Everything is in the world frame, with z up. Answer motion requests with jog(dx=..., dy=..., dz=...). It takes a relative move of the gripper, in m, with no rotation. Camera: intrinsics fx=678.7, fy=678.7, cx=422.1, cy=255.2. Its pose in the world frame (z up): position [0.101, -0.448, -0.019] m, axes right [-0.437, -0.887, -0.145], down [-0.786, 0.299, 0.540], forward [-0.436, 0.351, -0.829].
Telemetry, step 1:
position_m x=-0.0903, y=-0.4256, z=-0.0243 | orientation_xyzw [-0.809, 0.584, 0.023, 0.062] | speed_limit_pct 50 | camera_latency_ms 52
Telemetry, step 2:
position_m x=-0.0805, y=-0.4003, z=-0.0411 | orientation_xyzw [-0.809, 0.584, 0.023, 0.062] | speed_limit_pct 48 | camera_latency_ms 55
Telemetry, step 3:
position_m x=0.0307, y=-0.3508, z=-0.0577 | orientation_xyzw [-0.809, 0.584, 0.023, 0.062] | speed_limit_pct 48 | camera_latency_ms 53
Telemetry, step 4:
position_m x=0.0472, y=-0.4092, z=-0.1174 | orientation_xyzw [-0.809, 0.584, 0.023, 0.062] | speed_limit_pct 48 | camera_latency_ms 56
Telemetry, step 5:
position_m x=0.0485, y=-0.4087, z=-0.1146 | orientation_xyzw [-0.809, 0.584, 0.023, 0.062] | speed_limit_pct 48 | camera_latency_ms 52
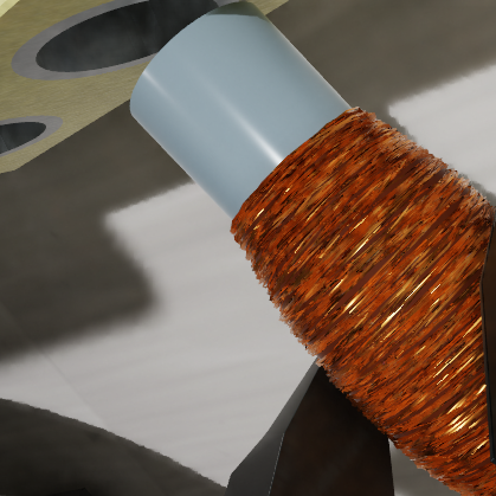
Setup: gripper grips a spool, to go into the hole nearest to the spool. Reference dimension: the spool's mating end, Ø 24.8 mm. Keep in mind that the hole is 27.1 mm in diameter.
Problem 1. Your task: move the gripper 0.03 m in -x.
jog(dx=-0.0300, dy=0.0000, dz=0.0000)

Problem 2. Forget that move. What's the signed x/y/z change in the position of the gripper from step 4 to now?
x=0.0013, y=0.0005, z=0.0028
